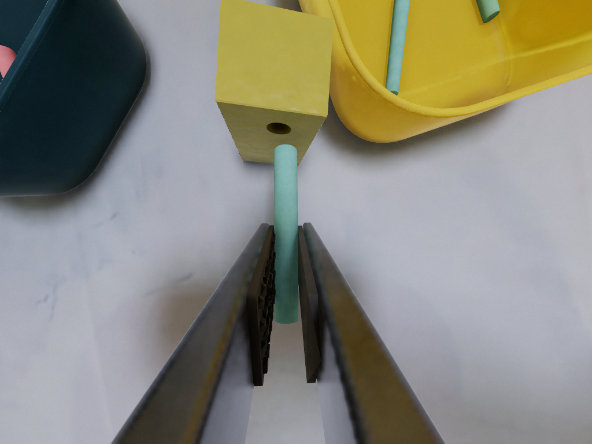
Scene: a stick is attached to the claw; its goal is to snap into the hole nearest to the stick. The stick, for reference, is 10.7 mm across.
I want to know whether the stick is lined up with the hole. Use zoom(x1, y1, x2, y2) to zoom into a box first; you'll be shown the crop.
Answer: zoom(210, 110, 350, 250)
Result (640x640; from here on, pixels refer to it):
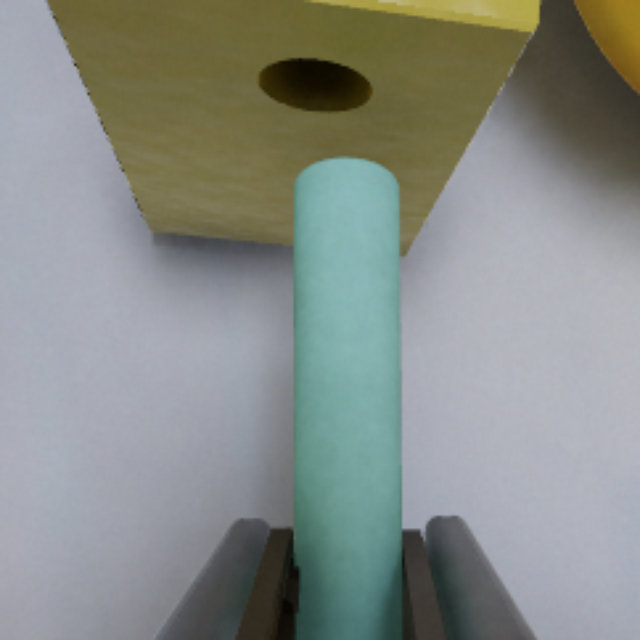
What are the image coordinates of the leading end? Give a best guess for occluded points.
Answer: (346, 186)
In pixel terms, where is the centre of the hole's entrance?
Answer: (315, 87)
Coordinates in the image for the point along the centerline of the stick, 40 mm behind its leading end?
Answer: (348, 576)
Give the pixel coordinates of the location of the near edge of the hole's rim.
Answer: (315, 59)
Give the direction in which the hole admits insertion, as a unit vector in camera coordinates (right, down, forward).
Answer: [0.06, -1.00, -0.01]
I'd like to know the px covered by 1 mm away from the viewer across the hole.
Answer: 4.6
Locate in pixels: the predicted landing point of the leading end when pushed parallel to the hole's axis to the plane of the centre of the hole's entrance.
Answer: (352, 98)
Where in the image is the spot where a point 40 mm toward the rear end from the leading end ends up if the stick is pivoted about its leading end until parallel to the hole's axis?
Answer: (322, 579)
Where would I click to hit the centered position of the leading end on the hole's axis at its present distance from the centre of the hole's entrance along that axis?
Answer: (310, 177)
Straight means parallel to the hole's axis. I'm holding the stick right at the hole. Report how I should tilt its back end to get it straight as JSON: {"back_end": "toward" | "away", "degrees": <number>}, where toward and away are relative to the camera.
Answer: {"back_end": "away", "degrees": 13}
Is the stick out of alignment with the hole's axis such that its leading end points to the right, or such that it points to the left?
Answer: left
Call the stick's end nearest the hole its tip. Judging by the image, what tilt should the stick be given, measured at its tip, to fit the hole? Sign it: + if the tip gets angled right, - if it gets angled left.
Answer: 3°
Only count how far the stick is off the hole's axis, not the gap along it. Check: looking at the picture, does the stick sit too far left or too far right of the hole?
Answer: Too far right
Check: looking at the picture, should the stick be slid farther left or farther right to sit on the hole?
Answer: Farther left
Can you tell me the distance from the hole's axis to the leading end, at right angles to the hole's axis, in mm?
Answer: 4.1 mm
